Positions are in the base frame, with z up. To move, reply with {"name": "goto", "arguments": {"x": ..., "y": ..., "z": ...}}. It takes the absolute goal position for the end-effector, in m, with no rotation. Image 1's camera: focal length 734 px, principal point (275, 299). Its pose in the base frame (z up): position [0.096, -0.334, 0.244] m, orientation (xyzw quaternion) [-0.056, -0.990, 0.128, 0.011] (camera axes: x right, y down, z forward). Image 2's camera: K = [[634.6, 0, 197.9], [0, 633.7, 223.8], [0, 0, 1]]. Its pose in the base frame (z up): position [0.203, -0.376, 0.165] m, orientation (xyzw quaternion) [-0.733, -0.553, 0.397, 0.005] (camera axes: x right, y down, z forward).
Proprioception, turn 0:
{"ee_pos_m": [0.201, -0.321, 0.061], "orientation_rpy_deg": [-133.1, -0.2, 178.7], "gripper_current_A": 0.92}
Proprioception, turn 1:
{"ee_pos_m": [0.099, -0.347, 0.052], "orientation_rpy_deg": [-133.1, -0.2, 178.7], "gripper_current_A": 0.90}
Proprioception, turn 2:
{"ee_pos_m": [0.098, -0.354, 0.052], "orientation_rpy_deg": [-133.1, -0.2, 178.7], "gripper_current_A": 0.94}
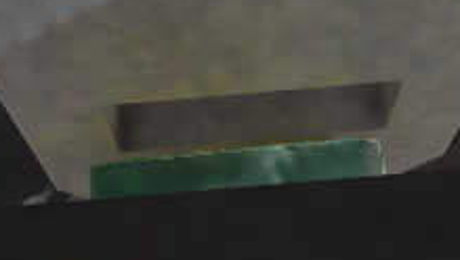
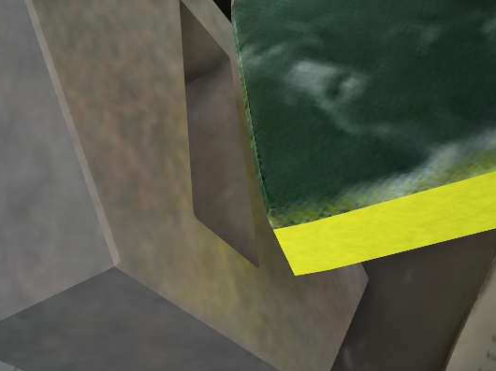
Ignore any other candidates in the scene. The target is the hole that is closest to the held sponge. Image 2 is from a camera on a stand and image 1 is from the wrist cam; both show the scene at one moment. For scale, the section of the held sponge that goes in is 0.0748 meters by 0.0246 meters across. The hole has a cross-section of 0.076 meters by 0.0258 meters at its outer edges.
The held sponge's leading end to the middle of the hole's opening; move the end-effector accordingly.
{"name": "goto", "arguments": {"x": 0.092, "y": -0.364, "z": 0.054}}

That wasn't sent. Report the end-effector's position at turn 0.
[0.201, -0.321, 0.061]

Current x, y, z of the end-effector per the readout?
[0.098, -0.354, 0.052]
